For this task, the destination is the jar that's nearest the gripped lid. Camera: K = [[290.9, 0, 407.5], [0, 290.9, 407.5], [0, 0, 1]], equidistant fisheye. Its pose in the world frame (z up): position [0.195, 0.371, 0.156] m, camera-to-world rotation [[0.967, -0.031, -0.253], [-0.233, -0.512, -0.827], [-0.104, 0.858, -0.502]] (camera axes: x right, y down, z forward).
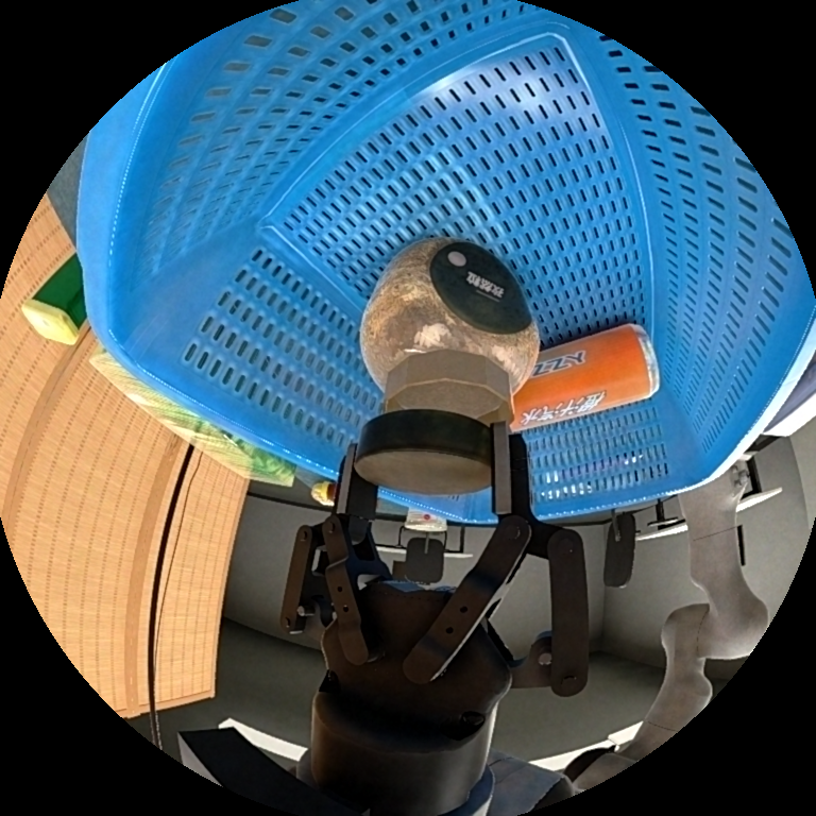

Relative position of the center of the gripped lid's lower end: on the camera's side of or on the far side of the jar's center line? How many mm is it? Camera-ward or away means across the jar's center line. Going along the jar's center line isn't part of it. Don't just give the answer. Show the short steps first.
Leading end at (429, 443), jar at (447, 418)
Gap along the axis ≈ 5.9 mm
Pushed straight on, it lands at (430, 432)
Its miss has a component of 14.6 px away from the camera
Scale that way ≈ 0.99 px/mm
Offset = 14.6 / 0.99 = 14.7 mm
Final answer: Far side, 14.7 mm

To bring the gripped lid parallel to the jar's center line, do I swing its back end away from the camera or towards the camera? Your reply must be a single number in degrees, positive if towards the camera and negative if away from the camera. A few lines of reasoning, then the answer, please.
Leading end at (429, 443)
10 mm back along its center line: (427, 463)
If it were straight, that would be at (427, 463)
The difference has a component of 0.1 px towards the camera
At about 0.73 px/mm, that's 0.1 / 0.73 = 0.1 mm
Its back end leans asin(0.1 / 10) = 1° that way, so its leading end points away from the camera
Final answer: -1

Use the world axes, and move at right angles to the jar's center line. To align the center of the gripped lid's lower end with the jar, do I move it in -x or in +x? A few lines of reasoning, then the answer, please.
Move right ≈ 7.5 mm, along [0.99, -0.17, 0.00]
Move away from the camera ≈ -14.7 mm, along [-0.17, -0.99, 0.00]
x: 7.5 × 0.99 + -14.7 × -0.17 = 9.9 mm
Final answer: +x

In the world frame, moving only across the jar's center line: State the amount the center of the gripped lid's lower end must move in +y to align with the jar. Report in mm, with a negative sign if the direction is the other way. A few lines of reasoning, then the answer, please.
Move right ≈ 7.5 mm, along [0.99, -0.17, 0.00]
Move away from the camera ≈ -14.7 mm, along [-0.17, -0.99, 0.00]
y: 7.5 × -0.17 + -14.7 × -0.99 = 13.3 mm
Final answer: 13.3

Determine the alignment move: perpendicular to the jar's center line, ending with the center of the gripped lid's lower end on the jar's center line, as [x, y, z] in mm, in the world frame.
[9.9, 13.2, 0.0]

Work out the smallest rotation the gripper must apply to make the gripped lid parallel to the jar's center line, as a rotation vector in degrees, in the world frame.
[1, 0, 0]

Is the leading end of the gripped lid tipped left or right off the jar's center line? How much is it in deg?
0°
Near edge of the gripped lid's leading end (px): (429, 407)
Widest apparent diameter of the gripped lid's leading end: 139 px
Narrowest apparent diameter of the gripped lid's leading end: 59 px
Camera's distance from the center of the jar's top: 12.7 cm
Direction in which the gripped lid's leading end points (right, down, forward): [0.10, -0.85, 0.51]
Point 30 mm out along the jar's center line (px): (443, 485)
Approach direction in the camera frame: [0.10, -0.86, 0.50]
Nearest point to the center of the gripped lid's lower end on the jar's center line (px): (446, 430)
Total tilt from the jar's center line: 1°
